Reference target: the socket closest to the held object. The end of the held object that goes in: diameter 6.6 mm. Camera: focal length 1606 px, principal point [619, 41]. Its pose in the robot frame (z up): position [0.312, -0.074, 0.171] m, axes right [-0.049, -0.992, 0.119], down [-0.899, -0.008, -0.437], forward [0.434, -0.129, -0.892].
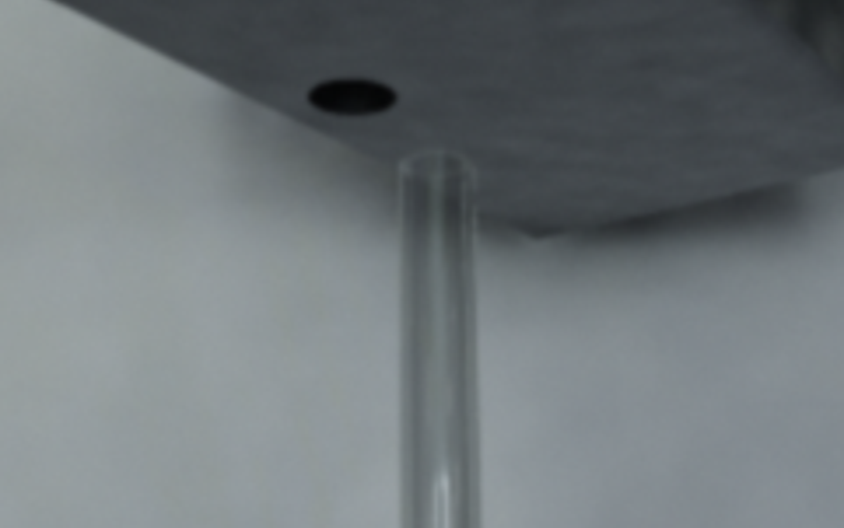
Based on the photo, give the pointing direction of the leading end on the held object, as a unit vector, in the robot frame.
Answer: [1.00, 0.01, 0.01]
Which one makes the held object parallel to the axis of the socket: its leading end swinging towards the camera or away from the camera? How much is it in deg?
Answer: 0.3 degrees away
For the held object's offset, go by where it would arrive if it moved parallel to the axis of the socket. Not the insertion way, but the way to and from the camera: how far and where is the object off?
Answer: 3 mm too close to the camera
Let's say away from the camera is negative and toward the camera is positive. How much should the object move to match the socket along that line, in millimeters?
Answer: -3 mm
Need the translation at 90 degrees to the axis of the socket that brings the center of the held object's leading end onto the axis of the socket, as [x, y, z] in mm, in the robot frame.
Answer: [0.0, 7.6, -3.1]
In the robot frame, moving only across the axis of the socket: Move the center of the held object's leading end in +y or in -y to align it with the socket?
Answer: +y
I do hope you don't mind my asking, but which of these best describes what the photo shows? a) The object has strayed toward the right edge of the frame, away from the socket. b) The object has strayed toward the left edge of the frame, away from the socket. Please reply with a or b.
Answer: a
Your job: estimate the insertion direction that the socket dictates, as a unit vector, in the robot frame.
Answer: [1.00, 0.00, 0.00]
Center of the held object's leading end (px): [436, 164]
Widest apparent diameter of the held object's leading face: 74 px
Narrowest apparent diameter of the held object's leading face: 27 px
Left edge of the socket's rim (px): [307, 97]
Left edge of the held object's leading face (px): [398, 164]
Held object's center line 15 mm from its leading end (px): [438, 328]
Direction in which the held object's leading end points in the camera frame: [-0.06, -0.90, 0.43]
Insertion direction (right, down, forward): [-0.05, -0.90, 0.43]
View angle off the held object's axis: 68.8 degrees
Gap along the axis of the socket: 8 mm
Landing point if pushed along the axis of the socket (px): [436, 84]
